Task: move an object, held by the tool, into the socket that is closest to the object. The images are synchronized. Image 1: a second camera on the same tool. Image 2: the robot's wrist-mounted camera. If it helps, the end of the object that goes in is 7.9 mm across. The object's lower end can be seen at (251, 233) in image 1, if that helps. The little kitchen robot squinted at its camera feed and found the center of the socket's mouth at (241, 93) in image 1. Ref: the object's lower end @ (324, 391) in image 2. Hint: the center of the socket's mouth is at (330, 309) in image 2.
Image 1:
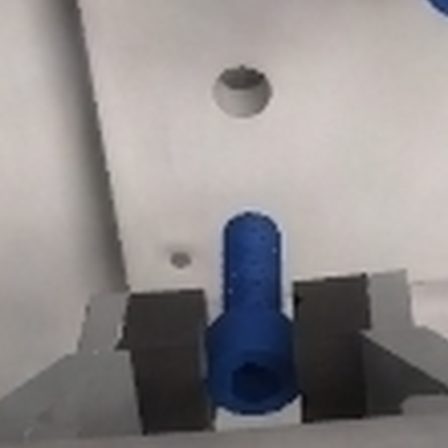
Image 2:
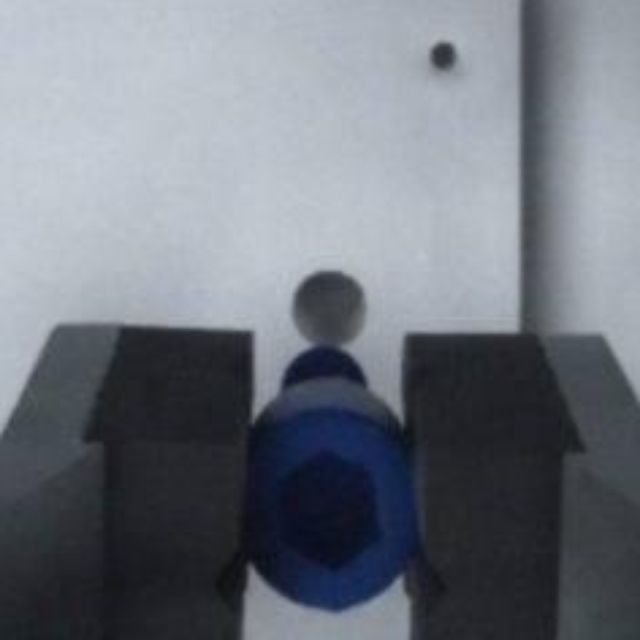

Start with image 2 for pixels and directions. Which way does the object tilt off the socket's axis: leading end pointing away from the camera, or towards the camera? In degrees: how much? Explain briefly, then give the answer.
Leading end at (324, 391)
20 mm back along its center line: (327, 467)
If it were straight, that would be at (324, 504)
The difference has a component of 35.4 px towards the camera
At about 14.36 px/mm, that's 35.4 / 14.36 = 2.5 mm
Its tail end leans asin(2.5 / 20) = 7° that way, so its leading end points away from the camera
Final answer: away, 7°
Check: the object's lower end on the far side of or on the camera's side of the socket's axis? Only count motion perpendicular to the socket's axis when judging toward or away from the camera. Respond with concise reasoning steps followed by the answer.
Image 2: leading end at (324, 391), socket at (330, 309)
Image 1: leading end at (251, 233), socket at (241, 93)
Let g be the gap along the axis, d the offset away from image 2's camera, and s the offset to the right in image 2
s ≈ -0.7 mm
In image 2 it looks 6.8 mm out along the axis: 0.31 g + 0.95 d + 0.01 s = 6.8
In image 1 it looks 19.1 mm out along the axis: 0.49 g - 0.86 d + 0.11 s = 19.1
Solving: g = 32.9 mm, d = -3.6 mm
Final answer: camera's side
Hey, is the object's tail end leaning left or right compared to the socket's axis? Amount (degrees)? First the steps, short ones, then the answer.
Leading end at (324, 391)
20 mm back along its center line: (327, 467)
If it were straight, that would be at (324, 504)
The difference has a component of 3.6 px right
At about 13.87 px/mm, that's 3.6 / 13.87 = 0.3 mm
Its tail end leans asin(0.3 / 20) = 1° that way, so its leading end points left
Final answer: right, 1°
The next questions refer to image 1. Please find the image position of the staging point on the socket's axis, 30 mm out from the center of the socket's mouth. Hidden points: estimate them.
(242, 202)
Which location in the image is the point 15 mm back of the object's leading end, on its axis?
(252, 311)
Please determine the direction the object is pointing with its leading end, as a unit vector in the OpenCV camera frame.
[0.00, -0.57, 0.82]
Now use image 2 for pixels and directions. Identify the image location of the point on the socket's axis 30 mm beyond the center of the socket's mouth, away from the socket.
(331, 417)
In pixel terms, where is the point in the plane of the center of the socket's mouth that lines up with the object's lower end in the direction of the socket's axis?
(323, 279)
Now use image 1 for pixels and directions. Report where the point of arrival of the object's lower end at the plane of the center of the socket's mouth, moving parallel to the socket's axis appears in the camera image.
(249, 112)
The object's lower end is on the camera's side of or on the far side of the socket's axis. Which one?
far side
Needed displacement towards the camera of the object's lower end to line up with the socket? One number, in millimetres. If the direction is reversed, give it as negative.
3.3
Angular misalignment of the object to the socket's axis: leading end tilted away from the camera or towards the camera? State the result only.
towards
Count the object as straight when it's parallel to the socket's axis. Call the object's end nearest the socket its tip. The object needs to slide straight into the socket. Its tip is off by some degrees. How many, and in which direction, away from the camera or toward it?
7 degrees, toward the camera.
